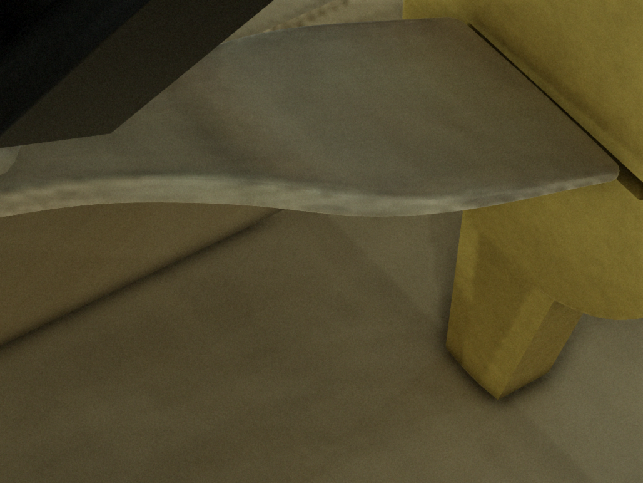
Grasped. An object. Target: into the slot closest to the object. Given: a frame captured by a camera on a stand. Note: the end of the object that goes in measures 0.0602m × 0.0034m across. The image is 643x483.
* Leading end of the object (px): [540, 95]
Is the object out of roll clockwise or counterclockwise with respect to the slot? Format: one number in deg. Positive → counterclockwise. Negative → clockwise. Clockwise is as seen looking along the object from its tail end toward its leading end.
3
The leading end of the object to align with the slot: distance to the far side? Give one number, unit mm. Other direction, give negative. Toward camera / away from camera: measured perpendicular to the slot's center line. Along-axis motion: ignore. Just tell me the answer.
6.7
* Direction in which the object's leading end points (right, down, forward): [0.76, -0.14, 0.64]
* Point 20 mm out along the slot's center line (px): [486, 140]
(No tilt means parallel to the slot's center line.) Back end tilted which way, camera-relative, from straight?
Toward the camera.
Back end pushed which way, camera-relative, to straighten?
Away from the camera.
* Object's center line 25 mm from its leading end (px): [460, 106]
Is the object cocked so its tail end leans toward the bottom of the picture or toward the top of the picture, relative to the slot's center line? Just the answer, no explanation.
Up
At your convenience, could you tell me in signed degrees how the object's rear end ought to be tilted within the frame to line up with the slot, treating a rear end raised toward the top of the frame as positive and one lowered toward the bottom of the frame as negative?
-12°
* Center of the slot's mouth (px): [551, 109]
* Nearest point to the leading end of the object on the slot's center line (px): [531, 119]
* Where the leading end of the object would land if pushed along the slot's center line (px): [560, 85]
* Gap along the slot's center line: 6.3 mm
